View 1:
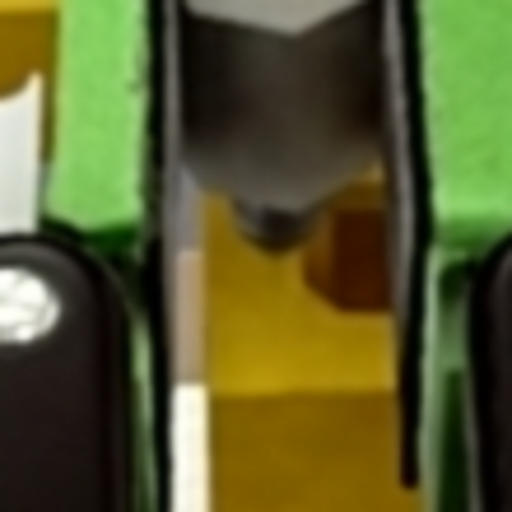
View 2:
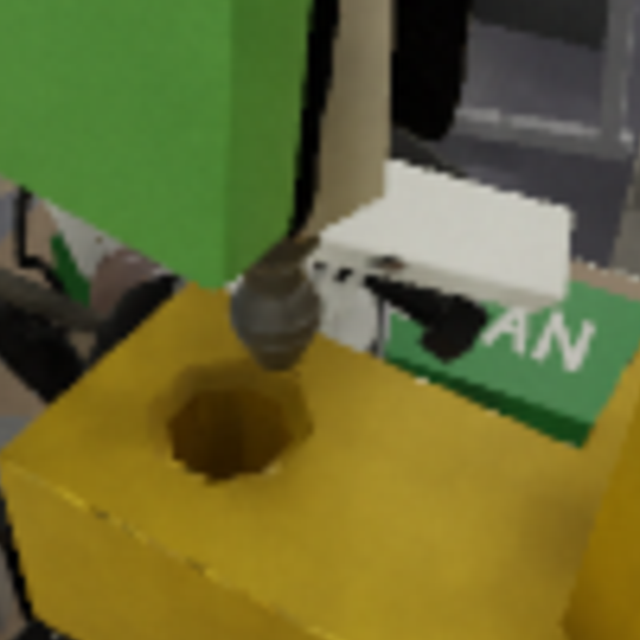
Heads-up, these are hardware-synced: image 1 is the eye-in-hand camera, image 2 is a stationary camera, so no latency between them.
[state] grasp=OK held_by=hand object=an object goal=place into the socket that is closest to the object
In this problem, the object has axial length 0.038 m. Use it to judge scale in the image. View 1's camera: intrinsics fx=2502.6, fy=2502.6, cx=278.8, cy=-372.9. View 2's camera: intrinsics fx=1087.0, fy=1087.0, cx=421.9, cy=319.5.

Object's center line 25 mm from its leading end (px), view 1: (275, 42)
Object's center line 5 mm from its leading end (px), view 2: (275, 308)
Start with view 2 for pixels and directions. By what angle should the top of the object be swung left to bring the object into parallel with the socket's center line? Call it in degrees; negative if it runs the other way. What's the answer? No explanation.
-3
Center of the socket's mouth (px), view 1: (361, 248)
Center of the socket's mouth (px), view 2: (229, 418)
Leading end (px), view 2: (278, 357)
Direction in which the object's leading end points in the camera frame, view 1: [0.00, 0.70, 0.71]
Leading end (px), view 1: (277, 238)
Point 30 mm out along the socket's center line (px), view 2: (220, 65)
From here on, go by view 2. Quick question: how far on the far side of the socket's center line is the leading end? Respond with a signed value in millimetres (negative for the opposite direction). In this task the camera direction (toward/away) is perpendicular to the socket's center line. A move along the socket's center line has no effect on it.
5.1
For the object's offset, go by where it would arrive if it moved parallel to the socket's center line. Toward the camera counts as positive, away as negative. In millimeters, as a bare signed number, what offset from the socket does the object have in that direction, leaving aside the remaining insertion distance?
-5.1
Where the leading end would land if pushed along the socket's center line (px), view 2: (278, 369)
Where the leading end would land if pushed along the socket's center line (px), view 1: (277, 249)
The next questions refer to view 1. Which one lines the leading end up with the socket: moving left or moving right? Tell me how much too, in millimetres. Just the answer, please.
Right, 6.3 mm
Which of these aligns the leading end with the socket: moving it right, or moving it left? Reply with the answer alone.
Right
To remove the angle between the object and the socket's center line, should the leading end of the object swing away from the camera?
No
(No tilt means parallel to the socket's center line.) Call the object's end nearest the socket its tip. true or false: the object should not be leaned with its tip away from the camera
true
